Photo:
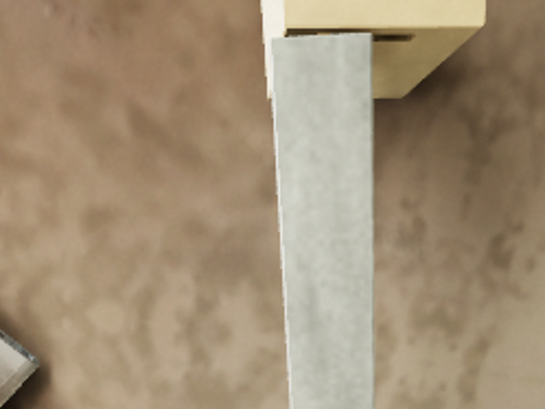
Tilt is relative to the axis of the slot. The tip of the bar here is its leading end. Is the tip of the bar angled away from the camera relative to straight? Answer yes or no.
yes
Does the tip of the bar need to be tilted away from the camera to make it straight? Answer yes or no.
no
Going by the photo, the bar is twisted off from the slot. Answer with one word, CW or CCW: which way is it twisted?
CCW
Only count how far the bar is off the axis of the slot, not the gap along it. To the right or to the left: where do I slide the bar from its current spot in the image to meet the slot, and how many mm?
To the right, 11 mm
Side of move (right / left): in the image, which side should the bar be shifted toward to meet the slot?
Right
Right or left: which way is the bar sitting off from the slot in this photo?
left
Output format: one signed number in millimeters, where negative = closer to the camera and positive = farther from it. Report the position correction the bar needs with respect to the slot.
7
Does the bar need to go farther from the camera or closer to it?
Farther from the camera, by 7 mm.
